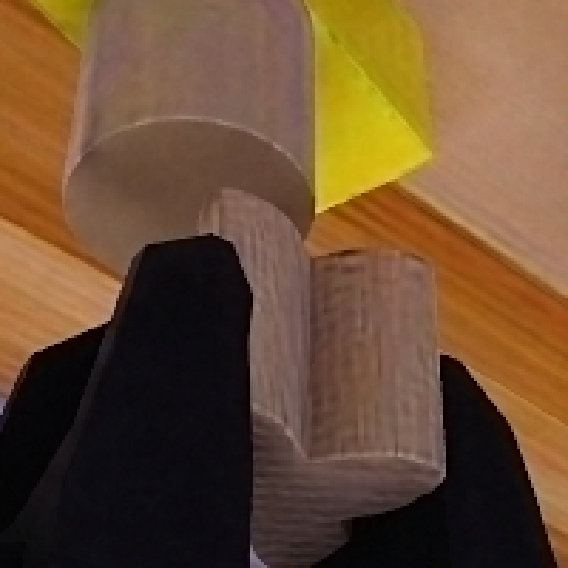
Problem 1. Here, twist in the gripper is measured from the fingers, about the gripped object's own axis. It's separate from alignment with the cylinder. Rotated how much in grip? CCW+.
+11°
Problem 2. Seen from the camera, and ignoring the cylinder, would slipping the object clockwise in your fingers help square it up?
Yes
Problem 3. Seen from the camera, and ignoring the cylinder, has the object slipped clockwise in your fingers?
No
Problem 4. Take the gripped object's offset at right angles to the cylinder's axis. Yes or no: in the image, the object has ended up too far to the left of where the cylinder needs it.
No
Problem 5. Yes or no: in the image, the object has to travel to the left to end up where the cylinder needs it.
Yes
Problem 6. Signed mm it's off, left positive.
-10.0 mm
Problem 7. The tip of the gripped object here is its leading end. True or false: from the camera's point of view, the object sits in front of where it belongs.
True
